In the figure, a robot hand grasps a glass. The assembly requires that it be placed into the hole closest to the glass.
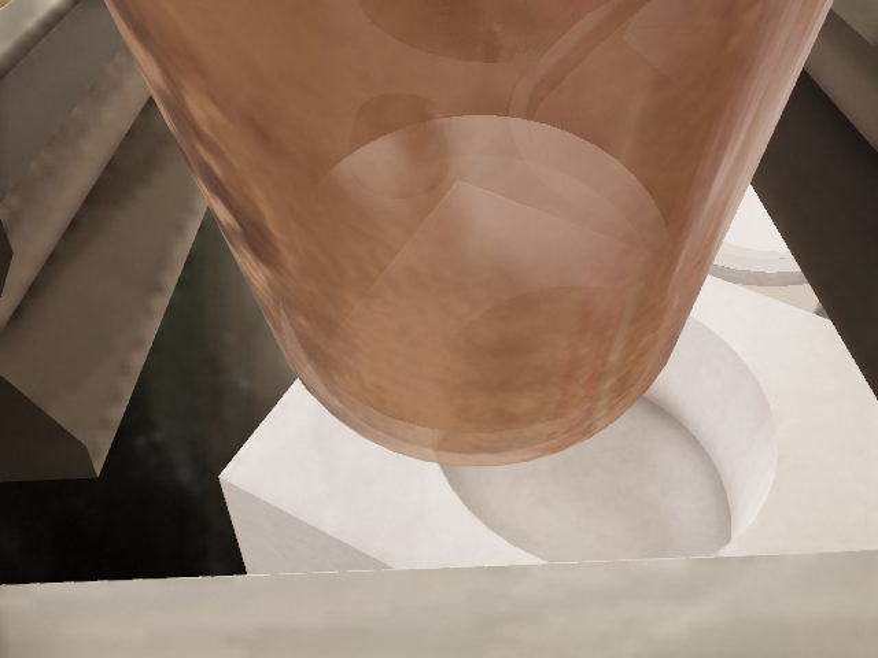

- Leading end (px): (476, 289)
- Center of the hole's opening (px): (600, 413)
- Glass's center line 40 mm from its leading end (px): (471, 41)
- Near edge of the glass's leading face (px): (435, 468)
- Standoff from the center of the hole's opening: 36.4 mm
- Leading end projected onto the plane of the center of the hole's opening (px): (463, 444)
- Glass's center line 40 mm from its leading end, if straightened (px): (500, 8)

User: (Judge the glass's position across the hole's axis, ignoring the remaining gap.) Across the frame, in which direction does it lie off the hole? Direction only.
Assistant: left

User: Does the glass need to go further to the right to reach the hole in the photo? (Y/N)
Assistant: Y

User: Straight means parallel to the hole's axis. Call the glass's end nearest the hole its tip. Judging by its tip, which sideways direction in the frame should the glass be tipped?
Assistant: Left

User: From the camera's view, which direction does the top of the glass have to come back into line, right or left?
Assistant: Right

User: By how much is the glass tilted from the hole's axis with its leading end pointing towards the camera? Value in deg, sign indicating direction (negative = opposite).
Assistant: -8

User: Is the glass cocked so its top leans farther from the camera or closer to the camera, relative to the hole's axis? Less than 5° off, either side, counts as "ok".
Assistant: Closer

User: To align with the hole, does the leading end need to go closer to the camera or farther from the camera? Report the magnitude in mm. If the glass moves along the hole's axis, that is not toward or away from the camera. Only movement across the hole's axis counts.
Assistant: Farther, 10.8 mm
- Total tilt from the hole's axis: 8°
